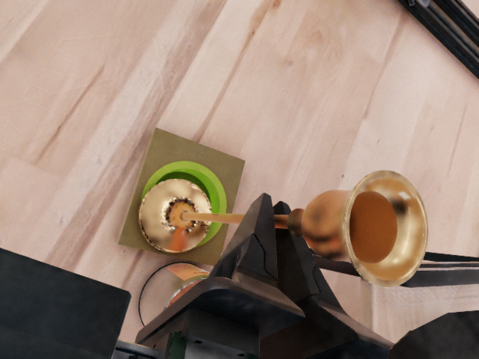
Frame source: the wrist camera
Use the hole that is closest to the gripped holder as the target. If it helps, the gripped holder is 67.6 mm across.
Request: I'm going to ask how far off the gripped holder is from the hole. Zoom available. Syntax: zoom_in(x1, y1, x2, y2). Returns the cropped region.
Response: zoom_in(90, 99, 350, 359)
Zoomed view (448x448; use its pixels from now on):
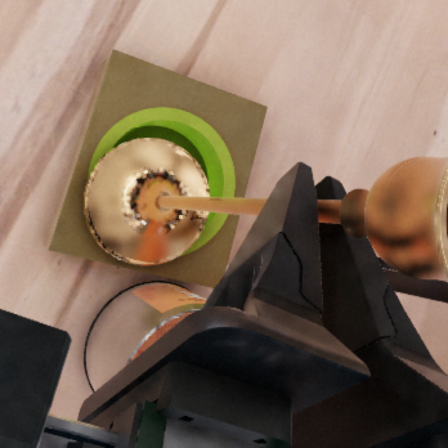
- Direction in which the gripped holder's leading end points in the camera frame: [-0.42, 0.08, 0.90]
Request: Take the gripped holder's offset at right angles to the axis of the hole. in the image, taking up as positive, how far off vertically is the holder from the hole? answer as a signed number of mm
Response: -10.2 mm
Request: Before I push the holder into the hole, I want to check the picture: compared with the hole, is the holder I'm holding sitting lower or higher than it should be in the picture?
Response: lower
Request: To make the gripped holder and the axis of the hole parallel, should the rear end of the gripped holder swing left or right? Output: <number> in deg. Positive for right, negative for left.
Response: 0
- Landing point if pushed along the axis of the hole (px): [147, 200]
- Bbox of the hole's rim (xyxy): [101, 120, 223, 245]
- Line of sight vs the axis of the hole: 15 degrees
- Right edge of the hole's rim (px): [223, 182]
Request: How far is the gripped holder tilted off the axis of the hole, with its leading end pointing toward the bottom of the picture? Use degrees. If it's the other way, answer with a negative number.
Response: -1
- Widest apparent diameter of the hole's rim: 125 px
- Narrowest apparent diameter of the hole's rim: 121 px
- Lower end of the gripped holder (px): [148, 200]
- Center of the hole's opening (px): [165, 182]
